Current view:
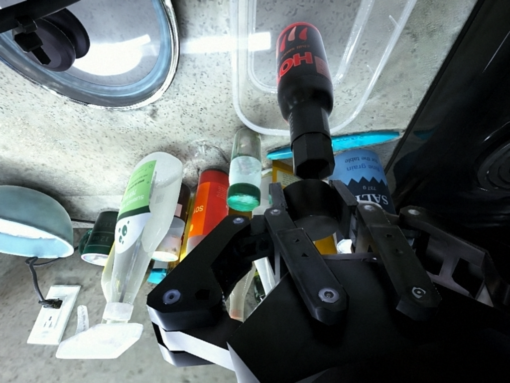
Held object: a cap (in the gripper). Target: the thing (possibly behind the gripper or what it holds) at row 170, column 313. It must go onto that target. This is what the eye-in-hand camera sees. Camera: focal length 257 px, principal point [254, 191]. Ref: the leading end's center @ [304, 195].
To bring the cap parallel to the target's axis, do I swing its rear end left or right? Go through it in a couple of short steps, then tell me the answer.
Leading end at [304, 195]
20 mm back along its center line: [309, 222]
If it were straight, that would be at [306, 223]
The difference has a component of 3.1 px right
At about 1.68 px/mm, that's 3.1 / 1.68 = 1.8 mm
Its rear end leans asin(1.8 / 20) = 5° that way, so its leading end points left
Final answer: left

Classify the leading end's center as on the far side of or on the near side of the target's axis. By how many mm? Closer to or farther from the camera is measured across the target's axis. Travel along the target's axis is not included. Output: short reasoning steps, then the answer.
Leading end at [304, 195], target at [313, 170]
Gap along the axis ≈ 20.9 mm
Pushed straight on, it lands at [302, 169]
Its miss has a component of 1.8 px to the near side
Scale that way ≈ 0.86 px/mm
Offset = 1.8 / 0.86 = 2.1 mm
Final answer: near side, 2.1 mm

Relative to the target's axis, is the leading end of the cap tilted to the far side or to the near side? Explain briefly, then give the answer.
If it were straight, the cap would be seen about 59° from end-on
It's seen about 55° from end-on
Its rear end leans 59 - 55 = 4° to the near side, so its leading end points to the far side
Final answer: far side

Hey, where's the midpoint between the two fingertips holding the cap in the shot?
[303, 194]

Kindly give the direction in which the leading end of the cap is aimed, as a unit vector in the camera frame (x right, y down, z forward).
[-0.04, -0.79, 0.61]
